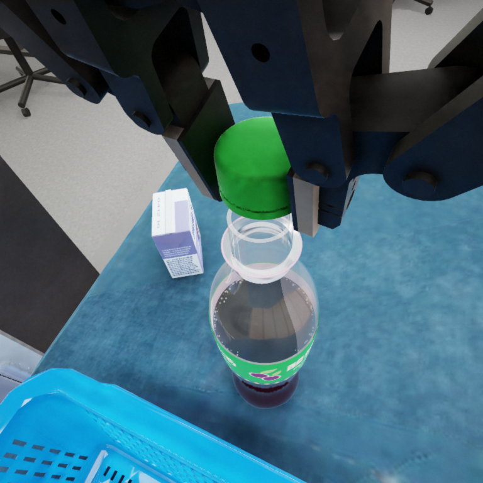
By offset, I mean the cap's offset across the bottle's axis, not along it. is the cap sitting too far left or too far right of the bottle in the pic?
too far right
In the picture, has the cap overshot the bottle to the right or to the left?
It has overshot to the right.
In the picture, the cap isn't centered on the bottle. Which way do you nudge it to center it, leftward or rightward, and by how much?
Leftward, 1.5 mm
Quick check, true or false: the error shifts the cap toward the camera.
False
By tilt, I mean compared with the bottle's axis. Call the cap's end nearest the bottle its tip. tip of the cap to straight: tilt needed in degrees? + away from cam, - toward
-2°
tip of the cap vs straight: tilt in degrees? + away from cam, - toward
+2°
